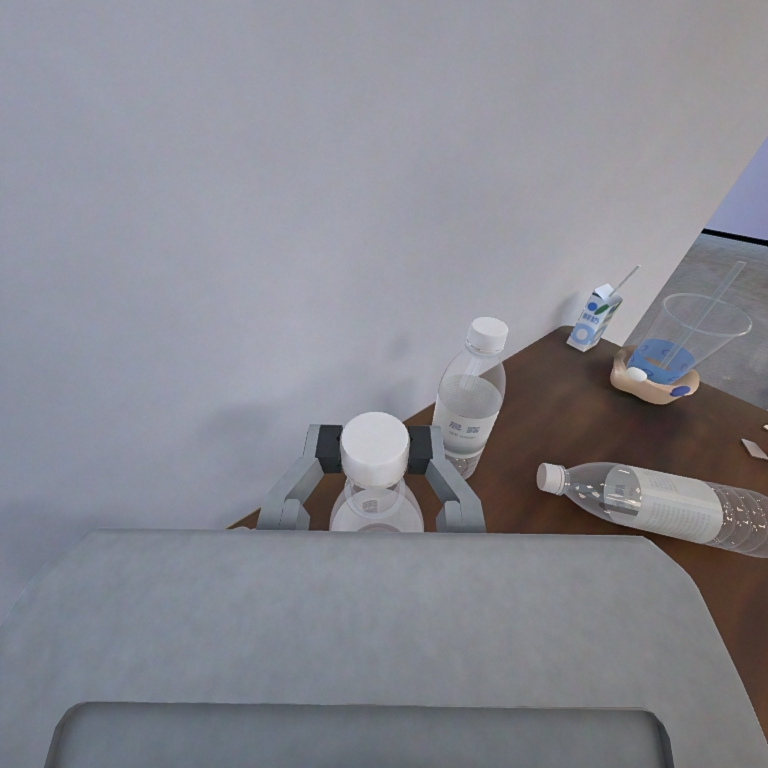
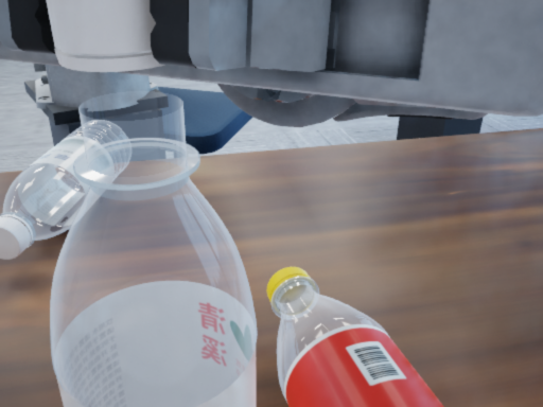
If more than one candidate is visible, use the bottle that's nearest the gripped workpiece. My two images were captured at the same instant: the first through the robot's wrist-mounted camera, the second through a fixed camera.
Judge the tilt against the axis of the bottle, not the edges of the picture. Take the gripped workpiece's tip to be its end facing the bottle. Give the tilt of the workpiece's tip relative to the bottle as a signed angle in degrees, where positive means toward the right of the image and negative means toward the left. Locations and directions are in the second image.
+2°
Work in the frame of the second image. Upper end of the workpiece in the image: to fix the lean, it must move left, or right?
right
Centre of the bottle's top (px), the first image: (375, 487)
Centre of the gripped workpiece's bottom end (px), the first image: (374, 460)
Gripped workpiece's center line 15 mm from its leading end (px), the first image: (374, 440)
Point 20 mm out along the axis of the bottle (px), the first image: (374, 467)
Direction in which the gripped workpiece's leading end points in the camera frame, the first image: [-0.02, 0.75, 0.66]
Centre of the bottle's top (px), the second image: (138, 156)
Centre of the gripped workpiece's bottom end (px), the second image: (124, 56)
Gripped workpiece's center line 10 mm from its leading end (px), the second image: (118, 13)
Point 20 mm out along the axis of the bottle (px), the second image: (130, 83)
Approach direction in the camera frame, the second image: [-0.01, 0.89, 0.46]
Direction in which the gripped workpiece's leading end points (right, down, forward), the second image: [0.02, 0.88, 0.48]
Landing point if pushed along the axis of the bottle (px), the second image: (136, 156)
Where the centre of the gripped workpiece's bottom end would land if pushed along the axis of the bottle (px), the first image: (375, 487)
